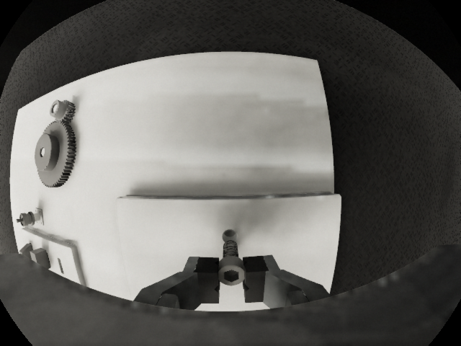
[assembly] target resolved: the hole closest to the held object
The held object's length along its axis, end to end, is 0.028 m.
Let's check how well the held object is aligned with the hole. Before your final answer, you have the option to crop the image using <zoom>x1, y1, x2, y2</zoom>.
<zoom>180, 200, 280, 300</zoom>
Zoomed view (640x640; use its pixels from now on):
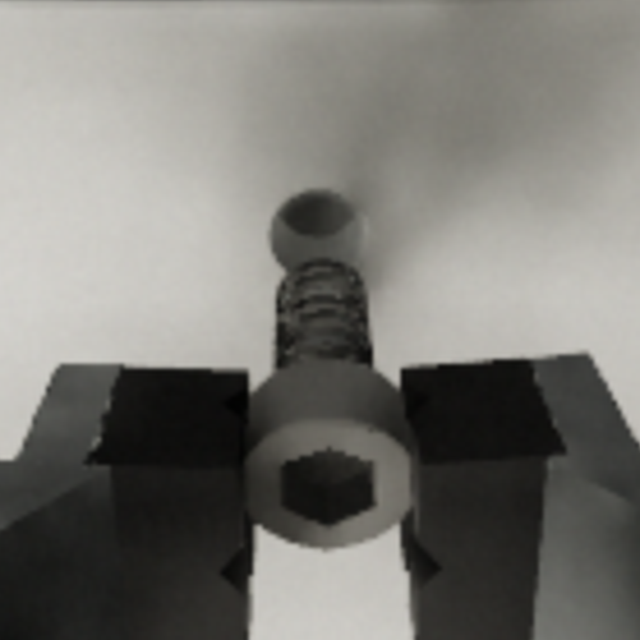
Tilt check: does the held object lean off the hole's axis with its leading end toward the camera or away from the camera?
Toward
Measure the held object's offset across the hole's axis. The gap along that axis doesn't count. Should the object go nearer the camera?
Yes
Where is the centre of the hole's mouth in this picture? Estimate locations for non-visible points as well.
[318, 236]
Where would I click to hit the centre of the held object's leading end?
[321, 294]
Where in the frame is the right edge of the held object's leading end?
[366, 292]
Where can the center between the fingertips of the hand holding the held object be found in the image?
[326, 433]
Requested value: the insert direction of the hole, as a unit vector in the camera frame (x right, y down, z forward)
[-0.01, 0.04, 1.00]
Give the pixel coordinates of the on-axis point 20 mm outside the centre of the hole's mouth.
[321, 314]
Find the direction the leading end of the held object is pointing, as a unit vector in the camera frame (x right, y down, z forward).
[-0.02, -0.13, 0.99]
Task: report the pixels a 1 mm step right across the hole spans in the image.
10.8
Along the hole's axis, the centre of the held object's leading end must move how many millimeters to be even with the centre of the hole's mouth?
2.2 mm
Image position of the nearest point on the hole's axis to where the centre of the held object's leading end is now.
[318, 243]
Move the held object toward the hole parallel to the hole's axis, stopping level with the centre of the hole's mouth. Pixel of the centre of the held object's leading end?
[320, 286]
